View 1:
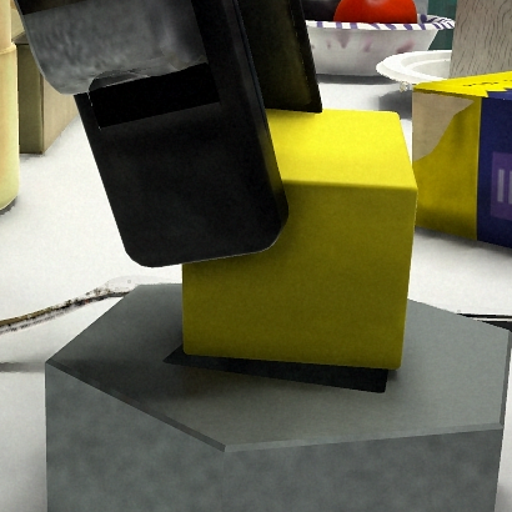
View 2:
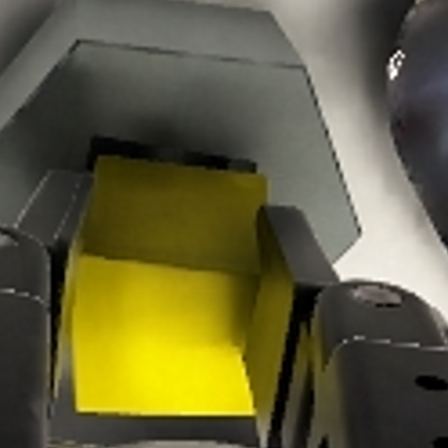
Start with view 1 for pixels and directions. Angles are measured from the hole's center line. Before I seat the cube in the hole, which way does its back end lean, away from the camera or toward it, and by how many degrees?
Toward the camera, by 12 degrees.
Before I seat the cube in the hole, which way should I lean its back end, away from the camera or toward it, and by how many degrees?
Away from the camera, by 12 degrees.
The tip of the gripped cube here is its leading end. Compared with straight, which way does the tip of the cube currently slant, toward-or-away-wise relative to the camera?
Away from the camera
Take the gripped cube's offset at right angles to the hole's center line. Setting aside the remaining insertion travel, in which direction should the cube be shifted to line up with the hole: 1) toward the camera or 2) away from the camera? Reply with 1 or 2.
1
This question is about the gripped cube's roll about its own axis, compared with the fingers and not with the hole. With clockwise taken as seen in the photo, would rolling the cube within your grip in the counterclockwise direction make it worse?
Yes
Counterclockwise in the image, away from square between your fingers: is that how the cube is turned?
Yes
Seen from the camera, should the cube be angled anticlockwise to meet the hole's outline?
No
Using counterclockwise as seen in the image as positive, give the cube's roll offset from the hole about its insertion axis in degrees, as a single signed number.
9
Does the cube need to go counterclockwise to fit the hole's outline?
No
